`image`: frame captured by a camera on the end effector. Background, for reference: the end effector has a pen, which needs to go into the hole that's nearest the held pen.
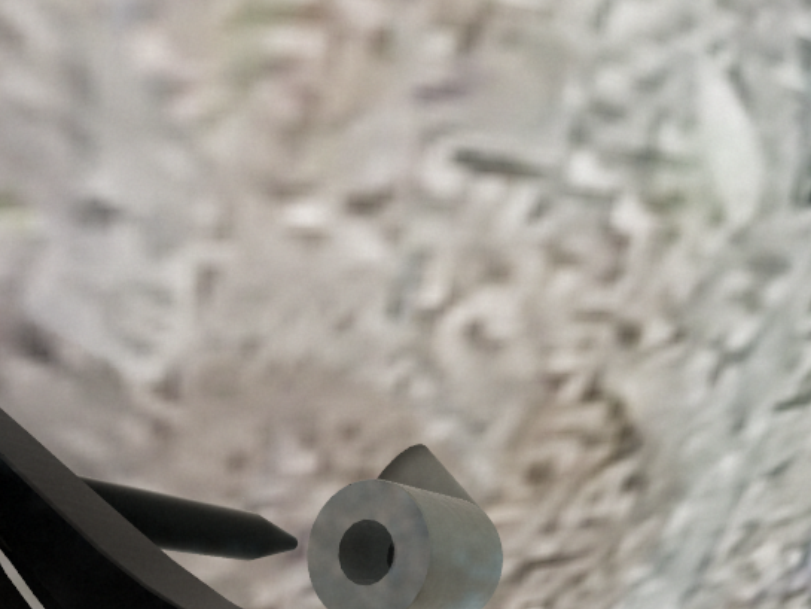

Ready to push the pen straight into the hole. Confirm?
No. Swing the pen's tail end 4° to the far side, pivoting on its leading end. Then push it straight in.
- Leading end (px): (298, 544)
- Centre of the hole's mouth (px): (365, 552)
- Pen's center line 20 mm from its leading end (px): (223, 532)
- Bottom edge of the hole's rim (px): (361, 585)
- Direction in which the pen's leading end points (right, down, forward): [0.61, 0.20, 0.76]
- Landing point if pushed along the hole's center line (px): (365, 552)
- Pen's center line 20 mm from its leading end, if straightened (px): (215, 534)
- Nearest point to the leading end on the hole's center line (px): (298, 544)
